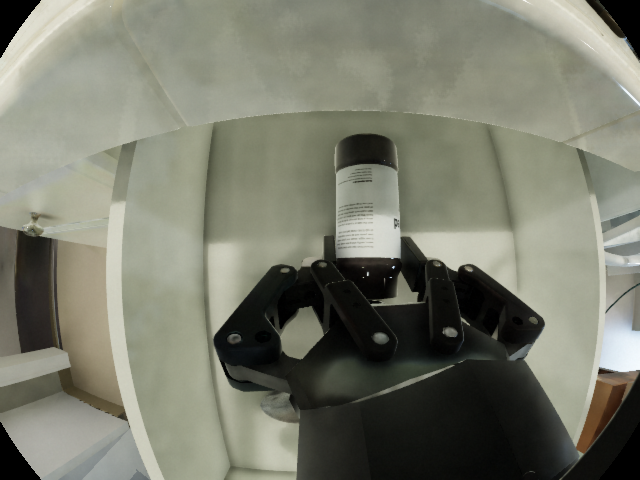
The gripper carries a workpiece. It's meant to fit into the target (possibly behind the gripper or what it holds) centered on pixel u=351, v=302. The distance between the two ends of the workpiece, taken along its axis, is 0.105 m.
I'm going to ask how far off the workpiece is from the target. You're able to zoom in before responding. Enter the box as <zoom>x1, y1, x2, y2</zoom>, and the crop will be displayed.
<zoom>250, 130, 490, 370</zoom>
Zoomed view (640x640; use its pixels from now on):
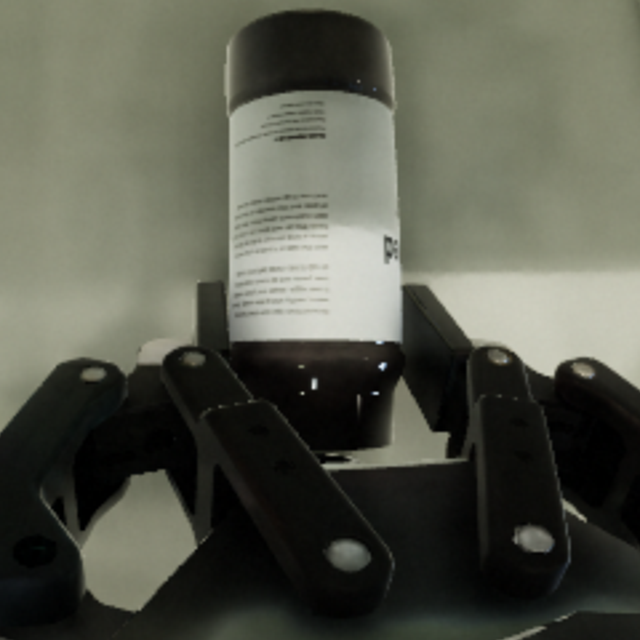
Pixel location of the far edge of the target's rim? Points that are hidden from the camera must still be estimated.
[274, 452]
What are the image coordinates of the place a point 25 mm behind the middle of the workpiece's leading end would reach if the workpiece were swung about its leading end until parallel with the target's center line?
[313, 341]
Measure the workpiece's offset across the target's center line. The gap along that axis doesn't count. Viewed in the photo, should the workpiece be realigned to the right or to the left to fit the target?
Left
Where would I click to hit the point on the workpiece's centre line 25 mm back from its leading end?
[315, 341]
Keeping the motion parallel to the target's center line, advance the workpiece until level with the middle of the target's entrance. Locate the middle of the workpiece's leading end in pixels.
[313, 461]
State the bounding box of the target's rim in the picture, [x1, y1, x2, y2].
[192, 452, 351, 469]
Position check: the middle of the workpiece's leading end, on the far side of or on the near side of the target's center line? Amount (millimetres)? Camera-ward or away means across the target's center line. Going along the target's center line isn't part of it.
Can't tell exactly from this view: probably between 6.0 mm to the near side and 19.0 mm to the far side. I'd look again from closer, or from another side.
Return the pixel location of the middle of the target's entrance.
[271, 460]
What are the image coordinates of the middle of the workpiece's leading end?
[313, 442]
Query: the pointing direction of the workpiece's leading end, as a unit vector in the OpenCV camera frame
[-0.02, 0.99, -0.12]
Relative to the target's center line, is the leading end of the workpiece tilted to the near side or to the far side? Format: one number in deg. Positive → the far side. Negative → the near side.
+1
